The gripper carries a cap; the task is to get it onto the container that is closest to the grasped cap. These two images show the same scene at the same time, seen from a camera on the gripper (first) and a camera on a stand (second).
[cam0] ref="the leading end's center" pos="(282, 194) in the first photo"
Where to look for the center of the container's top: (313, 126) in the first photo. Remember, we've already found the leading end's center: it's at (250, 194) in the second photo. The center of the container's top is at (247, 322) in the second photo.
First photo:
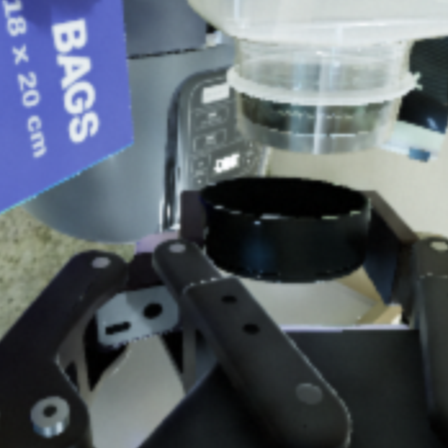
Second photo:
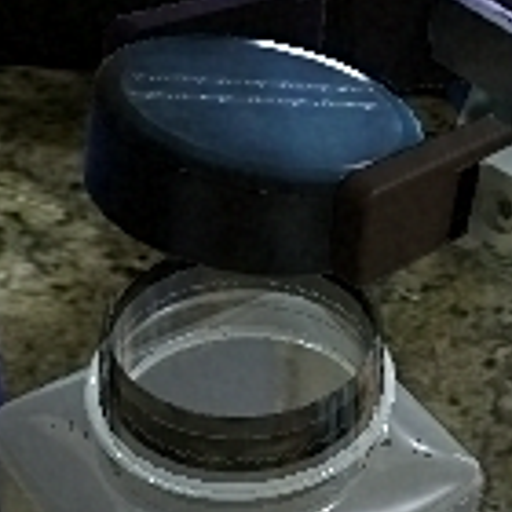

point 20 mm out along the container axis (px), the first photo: (308, 182)
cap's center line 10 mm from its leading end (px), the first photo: (280, 223)
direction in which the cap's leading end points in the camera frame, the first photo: [0.01, -0.97, -0.26]
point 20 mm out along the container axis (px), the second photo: (249, 243)
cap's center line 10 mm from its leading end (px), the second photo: (259, 147)
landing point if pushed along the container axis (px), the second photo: (249, 271)
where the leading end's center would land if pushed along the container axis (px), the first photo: (285, 137)

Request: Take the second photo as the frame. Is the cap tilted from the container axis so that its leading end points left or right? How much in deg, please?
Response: left, 8 degrees

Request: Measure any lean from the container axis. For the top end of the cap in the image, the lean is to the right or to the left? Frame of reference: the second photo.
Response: right

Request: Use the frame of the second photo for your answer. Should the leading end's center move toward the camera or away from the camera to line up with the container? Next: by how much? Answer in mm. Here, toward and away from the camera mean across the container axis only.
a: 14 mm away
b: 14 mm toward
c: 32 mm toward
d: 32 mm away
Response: b

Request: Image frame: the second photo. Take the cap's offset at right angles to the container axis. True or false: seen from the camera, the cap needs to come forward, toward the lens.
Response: True

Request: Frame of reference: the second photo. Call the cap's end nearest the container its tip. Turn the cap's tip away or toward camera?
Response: away

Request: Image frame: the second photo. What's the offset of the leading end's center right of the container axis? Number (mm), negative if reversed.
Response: 0

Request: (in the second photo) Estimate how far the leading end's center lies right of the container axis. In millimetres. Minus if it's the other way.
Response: 0

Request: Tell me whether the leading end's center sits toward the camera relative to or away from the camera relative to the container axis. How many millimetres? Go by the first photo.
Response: toward, 11 mm

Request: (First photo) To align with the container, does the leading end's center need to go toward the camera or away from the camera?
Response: away
